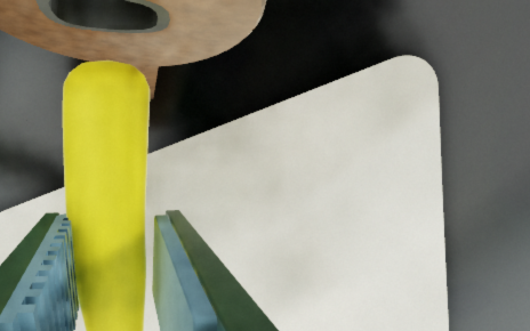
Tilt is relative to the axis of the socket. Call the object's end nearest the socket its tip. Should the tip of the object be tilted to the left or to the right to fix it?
The tip should be tilted to the right.
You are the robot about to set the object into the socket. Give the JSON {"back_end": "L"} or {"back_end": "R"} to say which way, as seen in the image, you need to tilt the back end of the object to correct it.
{"back_end": "L"}
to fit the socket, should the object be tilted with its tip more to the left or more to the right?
right
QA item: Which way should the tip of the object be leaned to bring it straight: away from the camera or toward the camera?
The tip should be leaned 2.3° toward the camera.
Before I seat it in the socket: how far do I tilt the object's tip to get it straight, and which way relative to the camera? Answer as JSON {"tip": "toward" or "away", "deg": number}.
{"tip": "toward", "deg": 2.3}
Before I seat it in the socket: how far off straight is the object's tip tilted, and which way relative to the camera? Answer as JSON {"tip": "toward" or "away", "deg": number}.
{"tip": "away", "deg": 2.3}
